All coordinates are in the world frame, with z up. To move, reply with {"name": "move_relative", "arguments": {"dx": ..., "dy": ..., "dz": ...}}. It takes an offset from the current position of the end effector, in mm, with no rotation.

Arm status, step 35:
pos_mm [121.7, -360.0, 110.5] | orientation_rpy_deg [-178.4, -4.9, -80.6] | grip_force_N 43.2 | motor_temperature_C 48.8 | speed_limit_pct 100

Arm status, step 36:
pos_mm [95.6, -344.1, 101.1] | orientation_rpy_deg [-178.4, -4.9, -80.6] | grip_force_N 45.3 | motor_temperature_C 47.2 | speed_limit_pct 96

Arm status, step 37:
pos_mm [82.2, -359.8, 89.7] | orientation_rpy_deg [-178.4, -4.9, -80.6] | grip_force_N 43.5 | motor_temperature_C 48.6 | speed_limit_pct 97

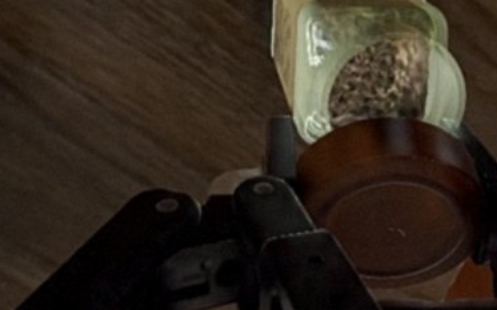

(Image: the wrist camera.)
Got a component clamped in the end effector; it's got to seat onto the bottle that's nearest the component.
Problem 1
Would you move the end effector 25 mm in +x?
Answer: {"name": "move_relative", "arguments": {"dx": 25.0, "dy": 0.0, "dz": 0.0}}
